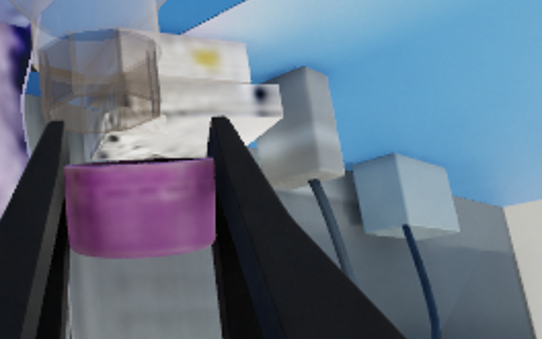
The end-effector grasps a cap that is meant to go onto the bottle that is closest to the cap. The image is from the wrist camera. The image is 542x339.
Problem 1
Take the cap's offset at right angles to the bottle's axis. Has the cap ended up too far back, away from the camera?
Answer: Yes
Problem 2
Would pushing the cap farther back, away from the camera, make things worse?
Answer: Yes
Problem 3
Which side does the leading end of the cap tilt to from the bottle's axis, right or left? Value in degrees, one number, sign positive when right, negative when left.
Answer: 2
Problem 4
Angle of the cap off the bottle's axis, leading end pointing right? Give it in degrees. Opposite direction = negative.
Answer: 2
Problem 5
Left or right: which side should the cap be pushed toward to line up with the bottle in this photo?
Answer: left
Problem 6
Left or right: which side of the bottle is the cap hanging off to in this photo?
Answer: right
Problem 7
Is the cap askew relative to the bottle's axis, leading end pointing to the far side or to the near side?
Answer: near side
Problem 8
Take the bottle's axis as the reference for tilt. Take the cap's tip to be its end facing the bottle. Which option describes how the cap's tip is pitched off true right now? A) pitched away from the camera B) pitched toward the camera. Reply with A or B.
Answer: B
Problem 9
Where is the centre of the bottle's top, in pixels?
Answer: (102, 114)
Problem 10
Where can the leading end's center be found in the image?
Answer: (138, 161)
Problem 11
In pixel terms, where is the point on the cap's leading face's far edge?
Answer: (137, 159)
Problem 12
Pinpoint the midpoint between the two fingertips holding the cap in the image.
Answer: (138, 135)
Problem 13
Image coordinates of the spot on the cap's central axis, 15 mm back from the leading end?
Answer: (142, 236)
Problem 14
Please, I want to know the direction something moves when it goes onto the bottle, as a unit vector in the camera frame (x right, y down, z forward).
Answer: [-0.09, -0.96, 0.28]
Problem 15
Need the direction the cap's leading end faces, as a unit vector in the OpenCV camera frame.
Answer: [-0.06, -1.00, -0.03]
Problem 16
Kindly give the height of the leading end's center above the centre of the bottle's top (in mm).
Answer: 9.4 mm
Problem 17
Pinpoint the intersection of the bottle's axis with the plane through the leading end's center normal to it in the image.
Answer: (106, 159)
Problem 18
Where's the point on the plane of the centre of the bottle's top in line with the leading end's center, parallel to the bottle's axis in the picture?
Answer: (133, 117)
